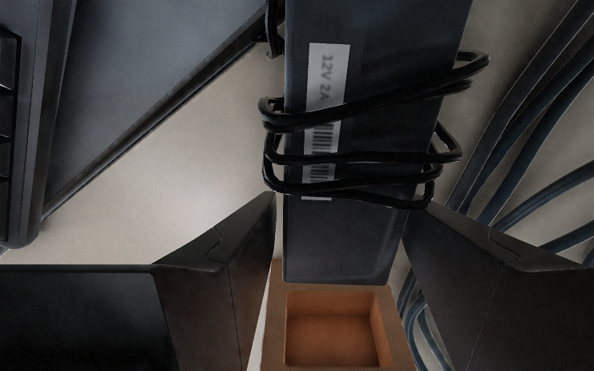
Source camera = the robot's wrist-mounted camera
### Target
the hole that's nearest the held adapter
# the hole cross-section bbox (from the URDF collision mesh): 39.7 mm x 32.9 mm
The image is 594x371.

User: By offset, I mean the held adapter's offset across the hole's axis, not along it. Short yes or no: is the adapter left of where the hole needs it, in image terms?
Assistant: Yes

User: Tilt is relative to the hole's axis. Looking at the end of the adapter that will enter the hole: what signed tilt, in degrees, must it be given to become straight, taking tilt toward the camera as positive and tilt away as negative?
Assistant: 3°

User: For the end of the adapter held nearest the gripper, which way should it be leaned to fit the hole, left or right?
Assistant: left

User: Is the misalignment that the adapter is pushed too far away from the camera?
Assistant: Yes
